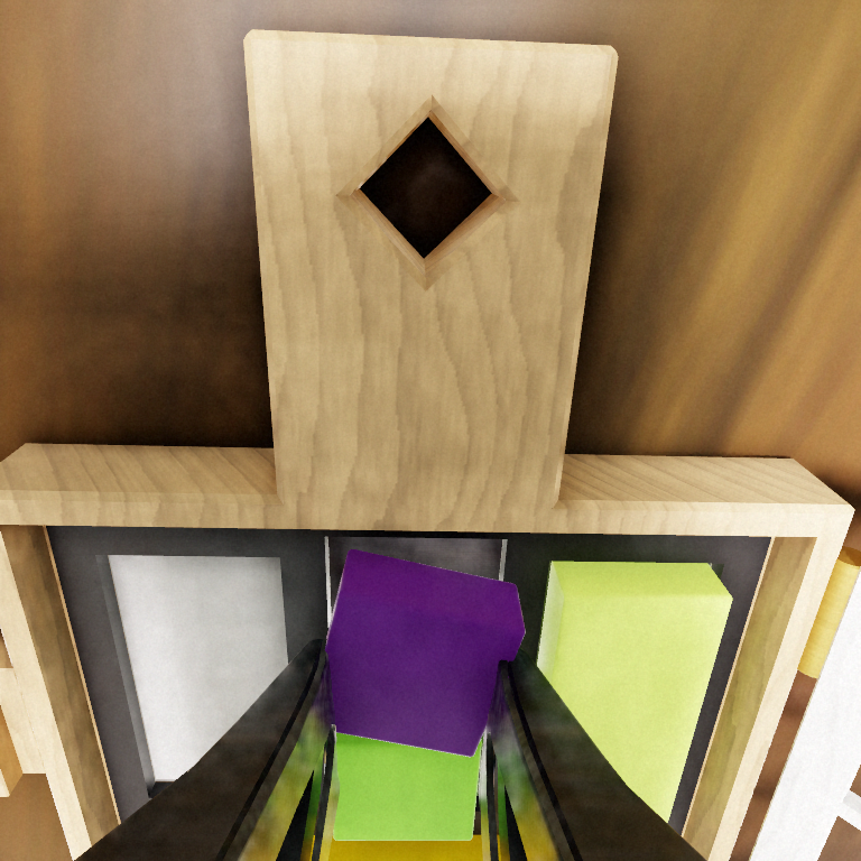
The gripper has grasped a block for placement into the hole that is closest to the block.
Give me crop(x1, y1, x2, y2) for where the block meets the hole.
crop(250, 430, 580, 760)
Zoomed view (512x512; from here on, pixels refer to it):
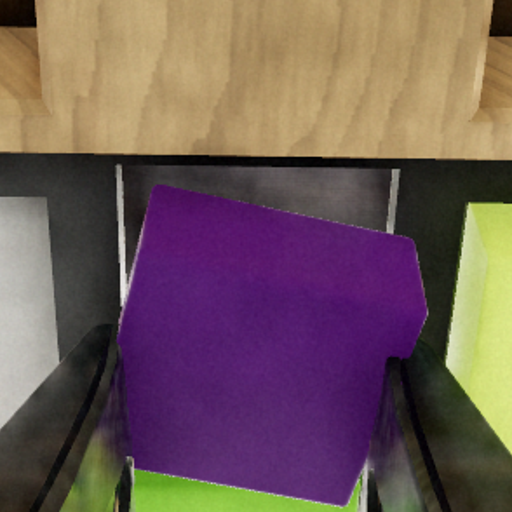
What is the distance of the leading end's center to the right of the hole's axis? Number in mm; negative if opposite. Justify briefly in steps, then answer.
Leading end at [254, 309], hole at [255, 279]
Gap along the axis ≈ 4.8 mm
Pushed straight in, it lands at [254, 279]
Its miss has a component of 1.0 px left
Scale that way ≈ 9.06 px/mm
Offset = 1.0 / 9.06 = 0.1 mm
Answer: -0.1
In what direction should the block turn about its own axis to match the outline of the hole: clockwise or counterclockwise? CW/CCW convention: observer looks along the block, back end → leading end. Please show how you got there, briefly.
Across its leading end, its midline runs from [127, 284] to [377, 334]
Matched to the hole, that would run from [125, 306] to [382, 313]
So it's rolled about 13° clockwise
Answer: Counterclockwise
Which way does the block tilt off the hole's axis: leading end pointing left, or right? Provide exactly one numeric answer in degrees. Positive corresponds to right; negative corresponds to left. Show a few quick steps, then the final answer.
Leading end at [254, 309]
10 mm back along its center line: [251, 382]
If it were straight, that would be at [254, 382]
The difference has a component of 2.8 px left
At about 10.36 px/mm, that's 2.8 / 10.36 = 0.3 mm
Its back end leans asin(0.3 / 10) = 2° that way, so its leading end points right
Answer: 2
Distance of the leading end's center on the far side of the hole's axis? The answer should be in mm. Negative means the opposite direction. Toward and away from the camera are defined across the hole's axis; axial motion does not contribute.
0.0
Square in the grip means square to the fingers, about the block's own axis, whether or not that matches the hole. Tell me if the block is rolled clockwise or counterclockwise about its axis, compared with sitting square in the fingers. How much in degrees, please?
Clockwise, 12°
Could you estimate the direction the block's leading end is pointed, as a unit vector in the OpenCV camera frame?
[0.00, -0.42, 0.91]
